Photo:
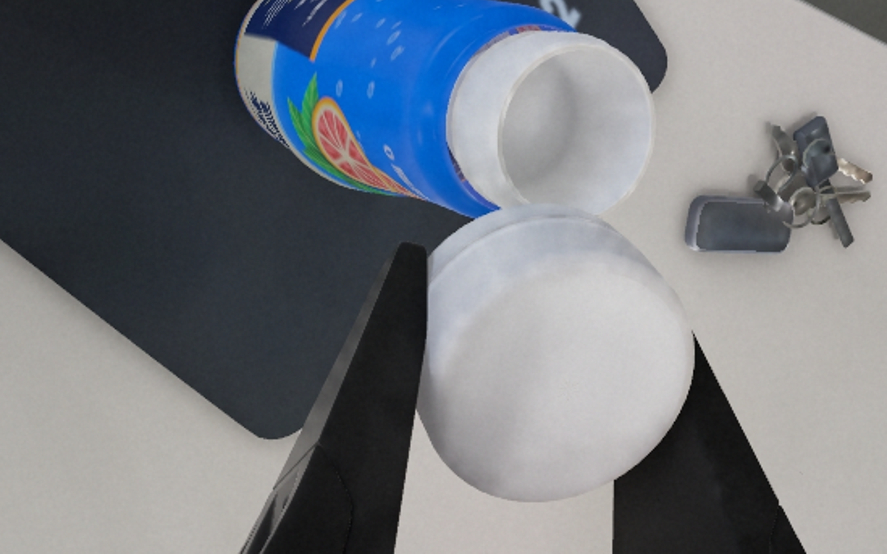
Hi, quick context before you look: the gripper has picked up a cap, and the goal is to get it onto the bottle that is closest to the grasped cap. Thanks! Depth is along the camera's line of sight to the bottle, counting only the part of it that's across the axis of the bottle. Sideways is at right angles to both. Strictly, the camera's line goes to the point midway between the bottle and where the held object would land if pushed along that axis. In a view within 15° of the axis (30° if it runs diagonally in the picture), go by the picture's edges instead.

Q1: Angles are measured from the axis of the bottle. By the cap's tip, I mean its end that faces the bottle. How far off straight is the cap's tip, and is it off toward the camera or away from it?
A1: 4°, away from the camera
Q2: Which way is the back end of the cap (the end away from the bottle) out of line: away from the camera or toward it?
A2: Toward it
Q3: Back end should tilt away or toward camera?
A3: away
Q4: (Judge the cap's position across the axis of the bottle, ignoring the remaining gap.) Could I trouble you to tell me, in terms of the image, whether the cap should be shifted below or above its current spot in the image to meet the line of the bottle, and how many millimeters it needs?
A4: Above, 31.6 mm
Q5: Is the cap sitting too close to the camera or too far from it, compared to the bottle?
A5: Too close
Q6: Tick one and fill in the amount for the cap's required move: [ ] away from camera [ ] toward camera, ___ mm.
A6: Away from camera, 1.7 mm
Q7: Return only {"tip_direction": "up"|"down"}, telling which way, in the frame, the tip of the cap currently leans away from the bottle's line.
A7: {"tip_direction": "up"}
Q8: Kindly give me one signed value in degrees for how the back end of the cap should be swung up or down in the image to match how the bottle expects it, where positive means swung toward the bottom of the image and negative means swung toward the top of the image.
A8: -10°
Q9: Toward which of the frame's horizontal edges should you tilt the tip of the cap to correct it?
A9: Toward the bottom edge
